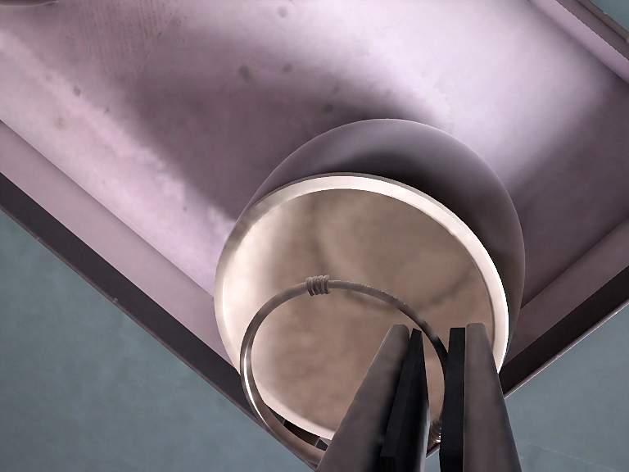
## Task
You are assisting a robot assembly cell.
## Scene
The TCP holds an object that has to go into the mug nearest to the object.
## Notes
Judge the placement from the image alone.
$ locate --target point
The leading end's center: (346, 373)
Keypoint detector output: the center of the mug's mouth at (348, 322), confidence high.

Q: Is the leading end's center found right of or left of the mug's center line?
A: right
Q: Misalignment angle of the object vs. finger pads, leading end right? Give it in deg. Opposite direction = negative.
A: 0
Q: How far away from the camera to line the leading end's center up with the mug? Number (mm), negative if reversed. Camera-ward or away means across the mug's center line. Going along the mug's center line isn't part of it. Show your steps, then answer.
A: Leading end at (346, 373), mug at (348, 322)
Gap along the axis ≈ 10.8 mm
Pushed straight in, it lands at (356, 348)
Its miss has a component of 20.6 px away from the camera
Scale that way ≈ 3.61 px/mm
Offset = 20.6 / 3.61 = 5.7 mm
Final answer: -5.7
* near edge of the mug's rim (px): (402, 199)
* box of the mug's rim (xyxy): [224, 187, 493, 437]
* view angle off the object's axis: 36 degrees
